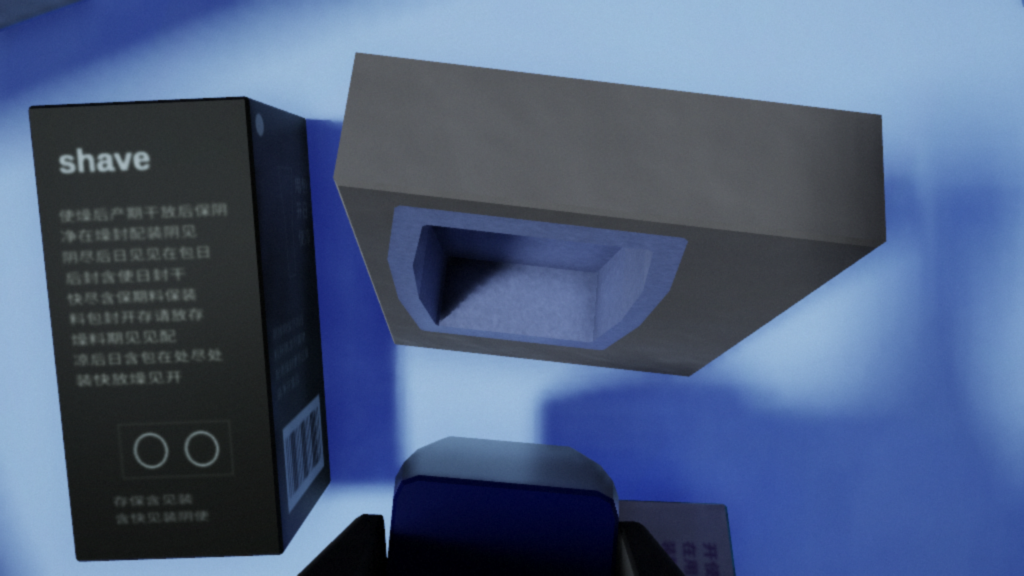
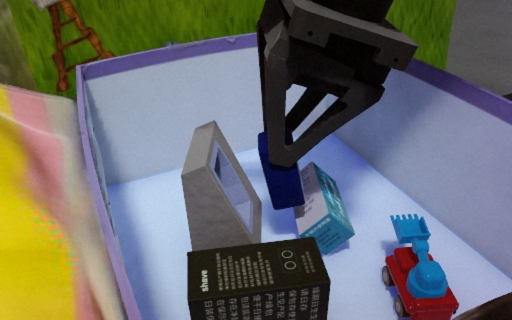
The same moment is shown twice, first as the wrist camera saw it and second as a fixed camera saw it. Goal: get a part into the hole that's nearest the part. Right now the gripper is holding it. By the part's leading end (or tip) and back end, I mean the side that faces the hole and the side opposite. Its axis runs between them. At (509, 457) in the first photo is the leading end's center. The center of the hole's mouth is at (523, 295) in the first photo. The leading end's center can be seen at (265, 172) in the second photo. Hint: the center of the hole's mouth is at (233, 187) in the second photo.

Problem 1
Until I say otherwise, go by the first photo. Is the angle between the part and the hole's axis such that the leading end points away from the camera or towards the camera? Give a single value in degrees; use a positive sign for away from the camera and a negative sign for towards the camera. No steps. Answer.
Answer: -12
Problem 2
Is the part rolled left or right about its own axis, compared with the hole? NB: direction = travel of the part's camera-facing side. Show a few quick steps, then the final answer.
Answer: Across its leading end, its midline runs from (409, 449) to (608, 466)
Matched to the hole, that would run from (409, 449) to (607, 466)
So it's rolled about 2° left
Final answer: Left
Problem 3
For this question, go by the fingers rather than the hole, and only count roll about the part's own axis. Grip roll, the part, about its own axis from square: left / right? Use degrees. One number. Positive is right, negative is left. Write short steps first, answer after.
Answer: Across its leading end, its midline runs from (409, 449) to (608, 466)
Square in the fingers, that would run from (410, 449) to (608, 466)
So it's rolled about 1° right
Final answer: 1
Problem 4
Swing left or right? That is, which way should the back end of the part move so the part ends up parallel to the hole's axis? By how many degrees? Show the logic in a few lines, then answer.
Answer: Leading end at (509, 457)
10 mm back along its center line: (503, 526)
If it were straight, that would be at (502, 527)
The difference has a component of 0.9 px right
At about 6.8 px/mm, that's 0.9 / 6.8 = 0.1 mm
Its back end leans asin(0.1 / 10) = 1° that way, so its leading end points left
Final answer: Left, 1°
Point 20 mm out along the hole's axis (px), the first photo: (511, 419)
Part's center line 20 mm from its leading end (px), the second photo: (293, 166)
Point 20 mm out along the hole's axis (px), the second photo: (258, 177)
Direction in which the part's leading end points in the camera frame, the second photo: [-0.97, 0.19, 0.11]
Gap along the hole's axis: 26.0 mm
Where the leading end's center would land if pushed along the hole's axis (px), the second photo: (232, 184)
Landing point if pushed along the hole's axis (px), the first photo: (525, 291)
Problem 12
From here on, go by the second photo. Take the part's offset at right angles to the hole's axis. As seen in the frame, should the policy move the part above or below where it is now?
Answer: Below
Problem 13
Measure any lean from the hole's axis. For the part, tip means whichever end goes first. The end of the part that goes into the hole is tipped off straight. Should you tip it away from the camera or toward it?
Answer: away
